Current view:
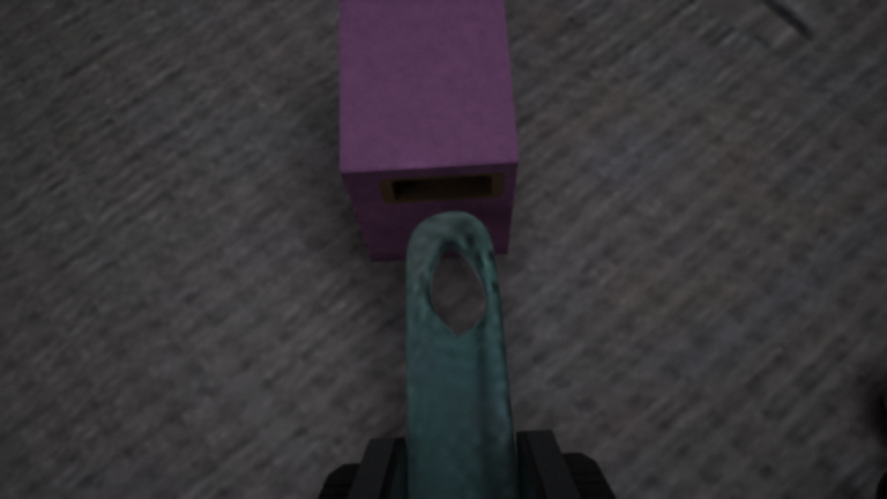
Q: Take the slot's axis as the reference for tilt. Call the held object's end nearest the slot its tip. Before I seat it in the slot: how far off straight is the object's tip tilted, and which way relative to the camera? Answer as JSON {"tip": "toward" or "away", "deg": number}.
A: {"tip": "toward", "deg": 6}
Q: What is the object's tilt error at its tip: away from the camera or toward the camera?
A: The tip is off by 6° toward the camera.
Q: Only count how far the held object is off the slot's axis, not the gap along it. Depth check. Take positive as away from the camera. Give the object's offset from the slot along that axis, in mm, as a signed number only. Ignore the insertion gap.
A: +3
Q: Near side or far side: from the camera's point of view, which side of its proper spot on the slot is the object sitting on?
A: Far side
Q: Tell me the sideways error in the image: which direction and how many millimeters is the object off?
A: Right, 1 mm
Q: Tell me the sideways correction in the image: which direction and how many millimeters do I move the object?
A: Left, 1 mm
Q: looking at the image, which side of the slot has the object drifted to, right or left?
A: right
